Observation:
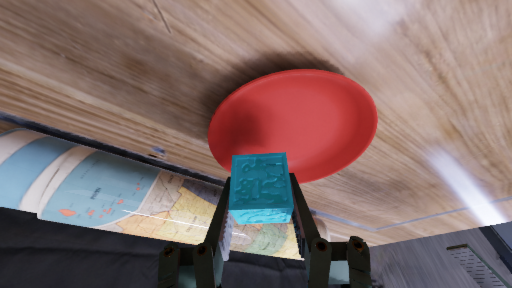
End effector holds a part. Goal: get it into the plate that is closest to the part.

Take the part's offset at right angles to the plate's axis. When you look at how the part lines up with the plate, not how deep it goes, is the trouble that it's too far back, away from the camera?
Yes
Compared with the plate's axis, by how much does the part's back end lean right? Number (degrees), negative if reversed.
0
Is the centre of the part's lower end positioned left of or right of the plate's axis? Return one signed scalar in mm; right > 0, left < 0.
-31.4
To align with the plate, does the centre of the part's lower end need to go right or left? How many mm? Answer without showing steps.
right, 31.4 mm
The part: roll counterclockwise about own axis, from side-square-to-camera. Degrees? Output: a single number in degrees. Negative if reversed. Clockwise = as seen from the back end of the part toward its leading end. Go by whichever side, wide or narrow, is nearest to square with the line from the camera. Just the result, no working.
+2
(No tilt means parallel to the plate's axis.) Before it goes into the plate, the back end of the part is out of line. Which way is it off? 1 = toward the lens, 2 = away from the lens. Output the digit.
2
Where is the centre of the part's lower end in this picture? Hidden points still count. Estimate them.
(260, 166)
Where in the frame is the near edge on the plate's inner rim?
(289, 74)
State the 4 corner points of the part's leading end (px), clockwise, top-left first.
(232, 155), (286, 152), (283, 175), (240, 178)
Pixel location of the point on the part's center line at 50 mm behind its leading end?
(262, 217)
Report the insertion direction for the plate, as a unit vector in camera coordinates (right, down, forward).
[0.00, -0.75, 0.66]
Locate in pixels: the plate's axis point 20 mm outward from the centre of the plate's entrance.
(291, 162)
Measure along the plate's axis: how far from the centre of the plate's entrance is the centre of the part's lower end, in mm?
18.9 mm
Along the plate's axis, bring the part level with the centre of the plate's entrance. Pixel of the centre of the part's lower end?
(260, 152)
